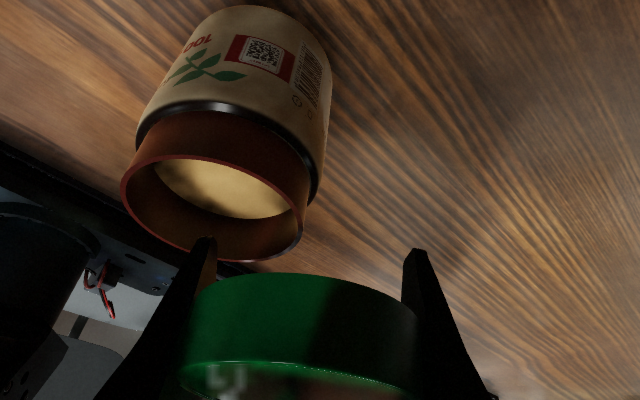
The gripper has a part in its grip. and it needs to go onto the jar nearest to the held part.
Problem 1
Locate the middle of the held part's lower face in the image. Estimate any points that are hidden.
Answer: (306, 324)
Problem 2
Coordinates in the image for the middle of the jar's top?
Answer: (213, 218)
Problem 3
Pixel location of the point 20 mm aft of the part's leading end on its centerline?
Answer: (297, 397)
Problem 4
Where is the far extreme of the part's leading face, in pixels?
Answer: (288, 354)
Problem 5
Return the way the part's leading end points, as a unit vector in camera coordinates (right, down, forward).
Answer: [0.10, -0.78, 0.62]
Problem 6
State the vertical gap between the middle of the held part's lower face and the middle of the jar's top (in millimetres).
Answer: 27 mm
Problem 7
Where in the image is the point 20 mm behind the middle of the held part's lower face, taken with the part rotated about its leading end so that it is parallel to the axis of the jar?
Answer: (297, 397)
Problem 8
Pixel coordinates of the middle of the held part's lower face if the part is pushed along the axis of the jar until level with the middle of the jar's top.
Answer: (316, 247)
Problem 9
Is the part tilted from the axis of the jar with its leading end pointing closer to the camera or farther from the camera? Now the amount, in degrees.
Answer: Farther, 1°
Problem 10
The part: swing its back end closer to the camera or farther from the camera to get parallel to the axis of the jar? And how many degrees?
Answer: Farther, 1°
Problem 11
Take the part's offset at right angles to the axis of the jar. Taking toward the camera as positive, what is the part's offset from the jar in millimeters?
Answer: -5 mm
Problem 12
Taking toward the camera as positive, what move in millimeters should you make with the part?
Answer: 5 mm
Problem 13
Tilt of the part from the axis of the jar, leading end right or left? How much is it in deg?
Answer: 0°
